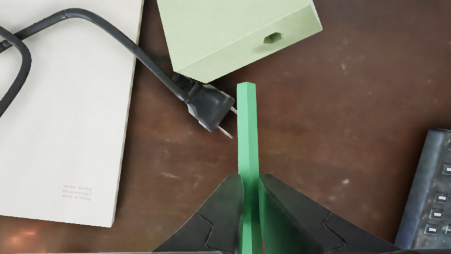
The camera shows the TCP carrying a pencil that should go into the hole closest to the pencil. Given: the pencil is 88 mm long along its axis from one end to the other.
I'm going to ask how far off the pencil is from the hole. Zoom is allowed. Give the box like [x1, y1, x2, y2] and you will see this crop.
[190, 30, 340, 180]
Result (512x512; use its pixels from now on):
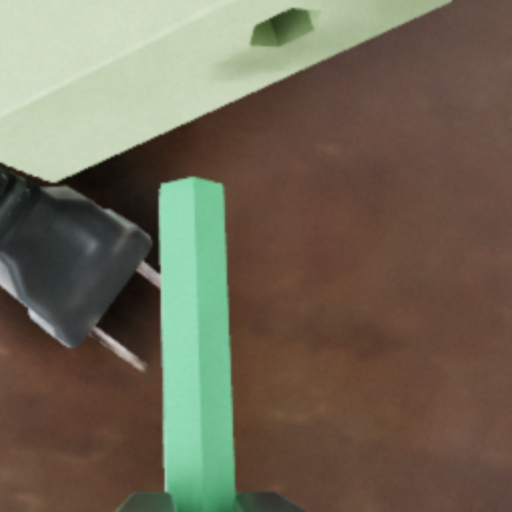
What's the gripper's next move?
Swing the pencil's tail end 13° right and 8° to the far side, pivoting on its leading end. Shift the pencil 15 mm right and 2 mm to the near side. Then guide it straight in.
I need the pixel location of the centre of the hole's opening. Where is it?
(284, 28)
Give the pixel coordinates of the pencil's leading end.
(190, 190)
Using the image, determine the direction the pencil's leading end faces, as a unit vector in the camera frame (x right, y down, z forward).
[-0.01, -0.96, 0.30]
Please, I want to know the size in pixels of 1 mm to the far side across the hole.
4.0
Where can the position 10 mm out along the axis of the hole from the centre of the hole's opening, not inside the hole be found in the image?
(311, 110)
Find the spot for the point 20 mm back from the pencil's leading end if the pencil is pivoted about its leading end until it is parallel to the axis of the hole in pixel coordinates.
(239, 360)
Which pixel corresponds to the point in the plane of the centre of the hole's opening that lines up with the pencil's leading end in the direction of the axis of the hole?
(158, 81)
